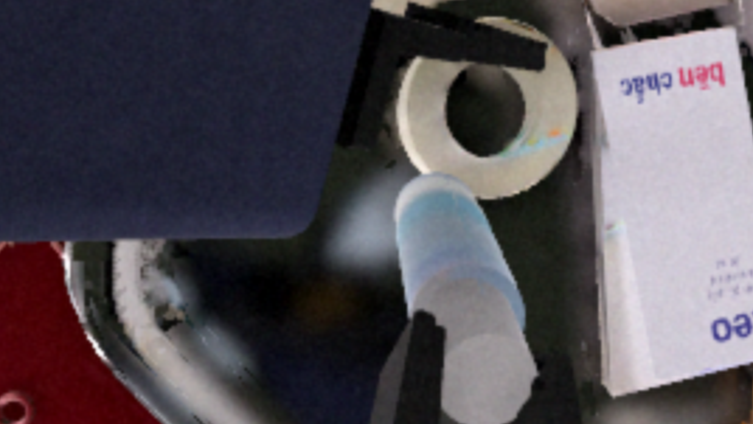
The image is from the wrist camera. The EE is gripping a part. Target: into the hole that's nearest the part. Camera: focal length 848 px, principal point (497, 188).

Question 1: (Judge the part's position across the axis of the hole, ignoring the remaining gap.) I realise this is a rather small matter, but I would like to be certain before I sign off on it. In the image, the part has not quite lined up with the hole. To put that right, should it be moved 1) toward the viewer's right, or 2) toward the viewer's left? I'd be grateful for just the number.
1

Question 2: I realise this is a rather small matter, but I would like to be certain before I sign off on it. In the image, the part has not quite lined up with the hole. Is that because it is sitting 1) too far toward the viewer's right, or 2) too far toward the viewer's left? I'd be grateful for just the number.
2

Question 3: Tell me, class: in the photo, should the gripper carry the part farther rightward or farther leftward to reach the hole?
It should carry it farther rightward.

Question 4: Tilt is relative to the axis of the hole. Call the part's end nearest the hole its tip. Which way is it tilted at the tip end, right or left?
right

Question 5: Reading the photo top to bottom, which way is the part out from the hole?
Toward the bottom

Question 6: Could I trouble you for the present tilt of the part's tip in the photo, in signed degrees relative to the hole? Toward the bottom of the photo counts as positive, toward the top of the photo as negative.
-13°

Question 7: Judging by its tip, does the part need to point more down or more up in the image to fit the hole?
down
